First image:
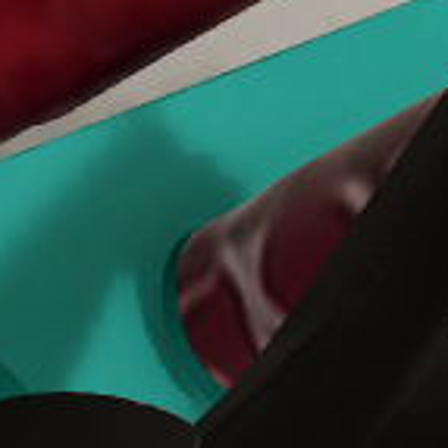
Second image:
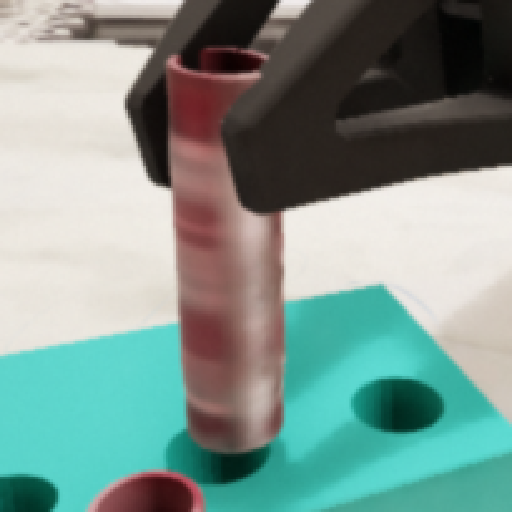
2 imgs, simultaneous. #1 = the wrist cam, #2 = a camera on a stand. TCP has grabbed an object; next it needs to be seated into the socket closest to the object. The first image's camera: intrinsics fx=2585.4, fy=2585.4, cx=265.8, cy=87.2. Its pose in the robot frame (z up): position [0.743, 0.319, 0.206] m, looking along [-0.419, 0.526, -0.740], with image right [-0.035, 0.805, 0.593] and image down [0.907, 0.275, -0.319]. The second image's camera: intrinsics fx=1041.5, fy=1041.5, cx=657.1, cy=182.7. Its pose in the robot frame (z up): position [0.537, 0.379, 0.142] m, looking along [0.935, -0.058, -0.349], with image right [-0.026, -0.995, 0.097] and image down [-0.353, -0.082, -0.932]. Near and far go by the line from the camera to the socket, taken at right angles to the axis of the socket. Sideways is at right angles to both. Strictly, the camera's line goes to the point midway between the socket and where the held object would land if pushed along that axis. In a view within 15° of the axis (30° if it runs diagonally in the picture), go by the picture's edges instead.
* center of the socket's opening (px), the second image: x=218, y=450
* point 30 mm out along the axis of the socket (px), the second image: x=207, y=271
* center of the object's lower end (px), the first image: x=243, y=316
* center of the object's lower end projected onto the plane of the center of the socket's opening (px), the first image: x=214, y=329
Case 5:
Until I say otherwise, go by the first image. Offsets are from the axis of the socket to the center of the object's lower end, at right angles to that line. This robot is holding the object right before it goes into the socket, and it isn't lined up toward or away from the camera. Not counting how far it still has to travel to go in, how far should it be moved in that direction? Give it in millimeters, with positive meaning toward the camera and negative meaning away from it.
-2.6 mm
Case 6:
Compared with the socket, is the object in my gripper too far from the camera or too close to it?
It's too close to the camera.
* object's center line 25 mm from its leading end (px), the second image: x=230, y=278
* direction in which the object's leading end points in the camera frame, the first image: [-0.58, 0.34, 0.74]
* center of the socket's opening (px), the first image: x=239, y=324
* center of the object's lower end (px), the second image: x=235, y=426
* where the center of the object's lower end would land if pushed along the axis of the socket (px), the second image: x=236, y=448
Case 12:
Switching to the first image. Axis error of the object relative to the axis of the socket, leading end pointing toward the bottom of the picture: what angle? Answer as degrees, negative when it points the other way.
+1
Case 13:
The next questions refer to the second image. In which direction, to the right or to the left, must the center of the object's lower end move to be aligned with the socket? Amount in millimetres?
2.6 mm left
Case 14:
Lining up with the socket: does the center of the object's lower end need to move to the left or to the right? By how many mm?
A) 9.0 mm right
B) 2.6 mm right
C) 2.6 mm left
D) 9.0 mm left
C
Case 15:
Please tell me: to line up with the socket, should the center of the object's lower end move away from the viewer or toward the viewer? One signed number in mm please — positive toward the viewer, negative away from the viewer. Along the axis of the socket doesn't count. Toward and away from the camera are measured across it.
0.0
